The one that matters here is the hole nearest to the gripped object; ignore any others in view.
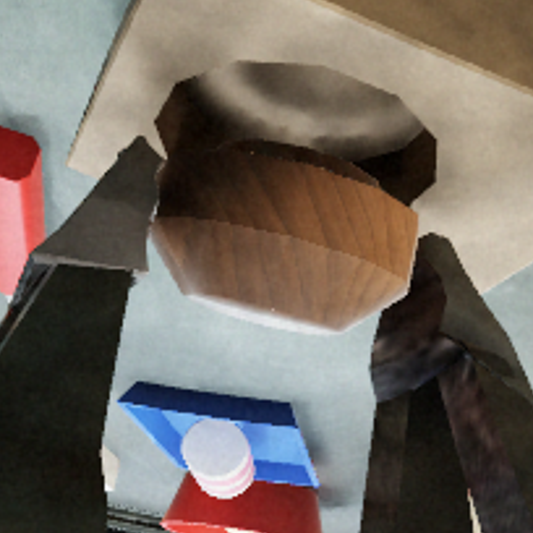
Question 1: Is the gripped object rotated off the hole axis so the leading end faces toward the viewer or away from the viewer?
Toward
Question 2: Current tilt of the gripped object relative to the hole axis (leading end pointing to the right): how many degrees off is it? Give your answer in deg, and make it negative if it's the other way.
4
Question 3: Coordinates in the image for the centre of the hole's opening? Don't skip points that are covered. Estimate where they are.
(295, 154)
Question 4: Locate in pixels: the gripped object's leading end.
(297, 172)
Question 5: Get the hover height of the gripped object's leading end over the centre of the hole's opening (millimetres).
3.8 mm
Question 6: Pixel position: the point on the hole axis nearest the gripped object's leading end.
(292, 173)
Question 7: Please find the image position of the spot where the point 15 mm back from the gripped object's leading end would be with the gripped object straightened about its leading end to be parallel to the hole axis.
(283, 250)
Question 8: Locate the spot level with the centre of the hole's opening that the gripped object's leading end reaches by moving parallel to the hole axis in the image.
(300, 154)
